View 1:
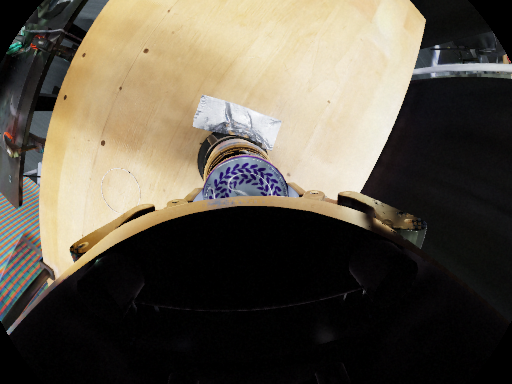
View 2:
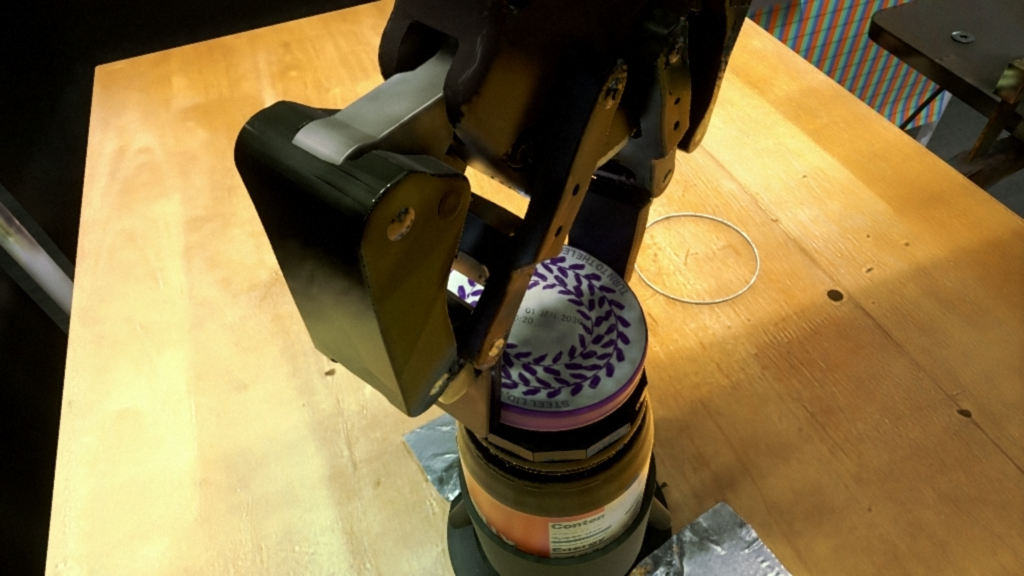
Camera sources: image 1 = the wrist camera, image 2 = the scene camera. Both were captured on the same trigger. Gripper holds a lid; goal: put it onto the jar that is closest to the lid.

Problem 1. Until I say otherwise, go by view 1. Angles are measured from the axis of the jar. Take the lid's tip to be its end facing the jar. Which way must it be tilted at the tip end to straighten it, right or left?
left

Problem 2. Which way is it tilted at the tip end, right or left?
right

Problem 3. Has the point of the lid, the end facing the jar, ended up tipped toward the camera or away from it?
Away from it

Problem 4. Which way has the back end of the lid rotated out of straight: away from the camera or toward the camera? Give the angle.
Toward the camera, 10°

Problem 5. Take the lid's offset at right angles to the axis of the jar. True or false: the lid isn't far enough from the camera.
False

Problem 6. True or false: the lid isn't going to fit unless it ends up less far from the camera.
True
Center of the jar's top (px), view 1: (242, 186)
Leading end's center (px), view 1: (245, 198)
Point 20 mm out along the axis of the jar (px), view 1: (245, 194)
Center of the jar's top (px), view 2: (552, 367)
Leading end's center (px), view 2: (537, 332)
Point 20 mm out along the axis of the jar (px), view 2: (551, 329)
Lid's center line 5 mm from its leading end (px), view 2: (540, 322)
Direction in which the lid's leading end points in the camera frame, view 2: [-0.11, 0.63, 0.77]
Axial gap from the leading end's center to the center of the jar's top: 15.4 mm
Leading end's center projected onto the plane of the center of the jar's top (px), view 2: (539, 361)
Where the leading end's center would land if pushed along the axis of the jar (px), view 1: (243, 192)
